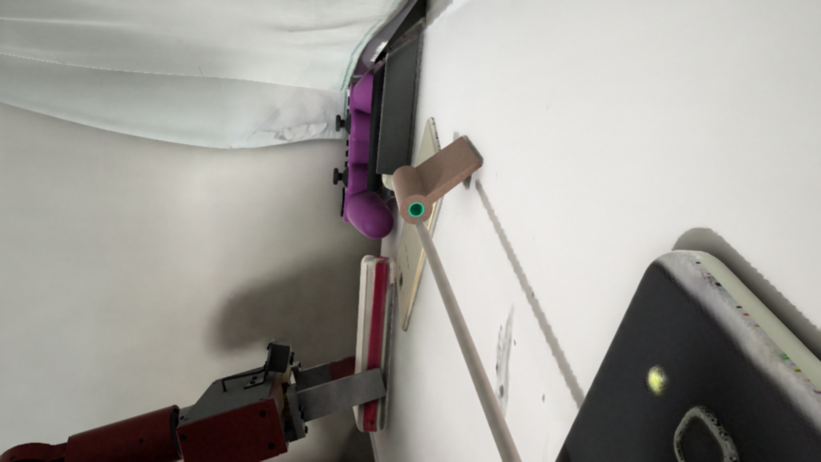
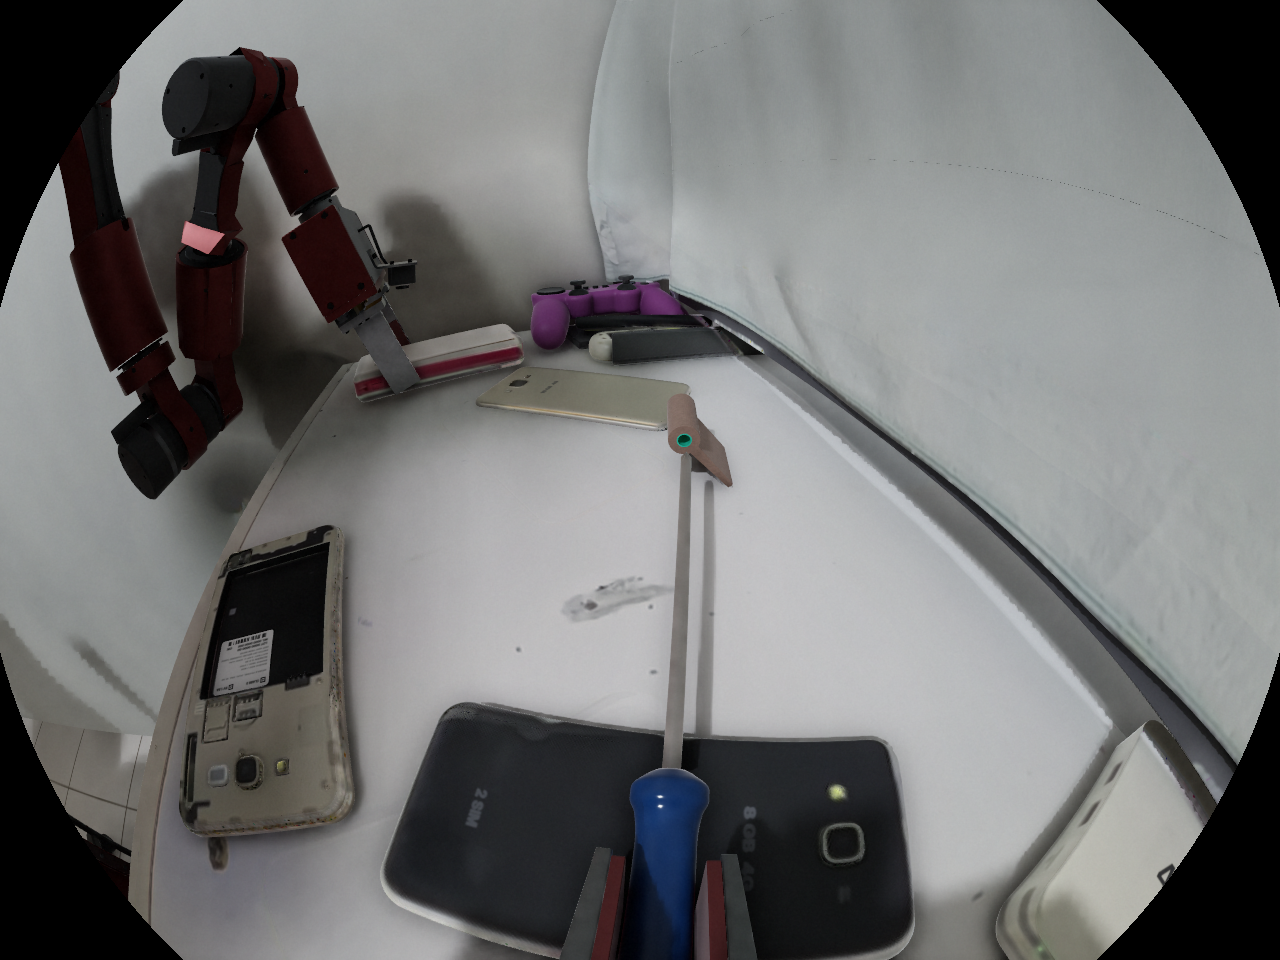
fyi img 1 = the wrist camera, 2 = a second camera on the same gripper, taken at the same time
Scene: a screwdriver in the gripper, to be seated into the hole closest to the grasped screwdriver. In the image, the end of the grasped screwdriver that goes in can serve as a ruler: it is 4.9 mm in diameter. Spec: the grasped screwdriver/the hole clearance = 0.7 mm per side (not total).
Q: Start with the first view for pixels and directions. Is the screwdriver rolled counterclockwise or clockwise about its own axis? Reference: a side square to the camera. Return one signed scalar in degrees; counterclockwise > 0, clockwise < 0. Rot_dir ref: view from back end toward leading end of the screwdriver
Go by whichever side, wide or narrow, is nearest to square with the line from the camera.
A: 17
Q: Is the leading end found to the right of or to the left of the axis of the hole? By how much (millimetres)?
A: left, 0.5 mm
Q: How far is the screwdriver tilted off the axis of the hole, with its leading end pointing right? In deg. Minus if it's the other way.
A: -2
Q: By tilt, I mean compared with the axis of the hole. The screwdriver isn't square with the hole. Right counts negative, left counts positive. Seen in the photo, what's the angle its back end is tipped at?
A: -2°
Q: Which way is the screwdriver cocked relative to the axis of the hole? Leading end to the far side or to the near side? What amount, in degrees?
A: near side, 4 degrees
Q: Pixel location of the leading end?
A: (418, 220)
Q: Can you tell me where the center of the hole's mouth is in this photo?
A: (416, 209)
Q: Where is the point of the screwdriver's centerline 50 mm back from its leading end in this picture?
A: (443, 285)
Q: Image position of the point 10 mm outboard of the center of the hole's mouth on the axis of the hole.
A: (419, 218)
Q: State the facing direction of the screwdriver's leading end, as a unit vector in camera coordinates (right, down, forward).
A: [-0.18, -0.51, 0.84]
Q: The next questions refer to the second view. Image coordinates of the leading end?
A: (686, 452)
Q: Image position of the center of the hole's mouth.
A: (684, 440)
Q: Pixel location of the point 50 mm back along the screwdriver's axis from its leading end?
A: (684, 527)
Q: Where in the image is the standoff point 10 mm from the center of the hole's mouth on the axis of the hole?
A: (685, 450)
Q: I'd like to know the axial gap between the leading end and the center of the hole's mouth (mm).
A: 12.3 mm
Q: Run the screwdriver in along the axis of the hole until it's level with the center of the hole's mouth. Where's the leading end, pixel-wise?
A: (685, 439)
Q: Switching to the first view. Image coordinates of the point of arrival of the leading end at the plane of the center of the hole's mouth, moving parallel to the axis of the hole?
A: (415, 209)
